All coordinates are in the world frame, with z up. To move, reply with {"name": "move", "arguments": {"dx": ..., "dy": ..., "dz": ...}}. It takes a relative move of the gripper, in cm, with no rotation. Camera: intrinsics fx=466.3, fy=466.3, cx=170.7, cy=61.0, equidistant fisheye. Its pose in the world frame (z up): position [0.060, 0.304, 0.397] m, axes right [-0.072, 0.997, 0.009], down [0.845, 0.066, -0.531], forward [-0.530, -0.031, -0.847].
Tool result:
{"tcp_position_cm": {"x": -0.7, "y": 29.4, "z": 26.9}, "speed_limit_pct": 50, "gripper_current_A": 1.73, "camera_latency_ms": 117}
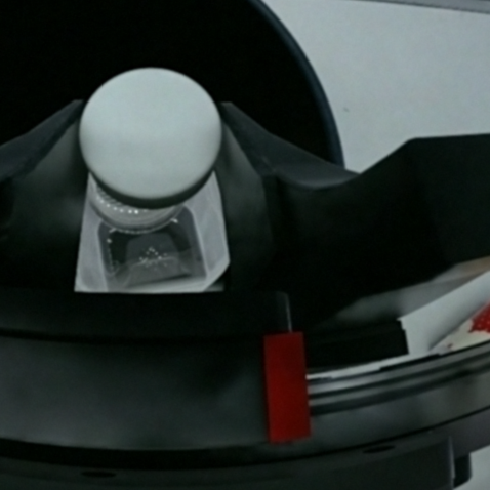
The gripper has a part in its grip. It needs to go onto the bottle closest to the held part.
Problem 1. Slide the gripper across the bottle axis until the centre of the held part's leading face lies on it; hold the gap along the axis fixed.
{"name": "move", "arguments": {"dx": -0.2, "dy": -0.7, "dz": 0.0}}
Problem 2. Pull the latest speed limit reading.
50%
